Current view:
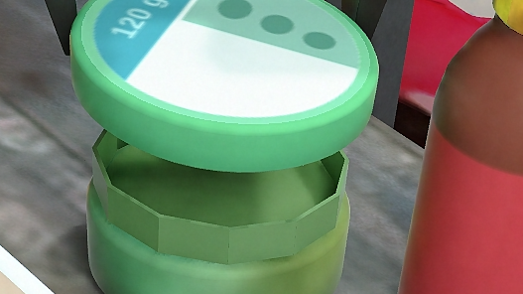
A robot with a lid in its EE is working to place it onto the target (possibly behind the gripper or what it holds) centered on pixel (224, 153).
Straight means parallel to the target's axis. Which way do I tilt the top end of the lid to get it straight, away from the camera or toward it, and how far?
Away from the camera, 3 degrees

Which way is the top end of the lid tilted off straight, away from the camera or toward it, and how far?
Toward the camera, 3 degrees

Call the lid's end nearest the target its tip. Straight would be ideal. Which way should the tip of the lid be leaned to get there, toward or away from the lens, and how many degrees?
Toward the lens, 3°

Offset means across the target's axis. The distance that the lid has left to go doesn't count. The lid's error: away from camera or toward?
Toward the camera.

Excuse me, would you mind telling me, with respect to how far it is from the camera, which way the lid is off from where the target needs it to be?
Too near the camera

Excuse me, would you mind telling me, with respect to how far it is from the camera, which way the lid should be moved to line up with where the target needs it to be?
Farther from the camera
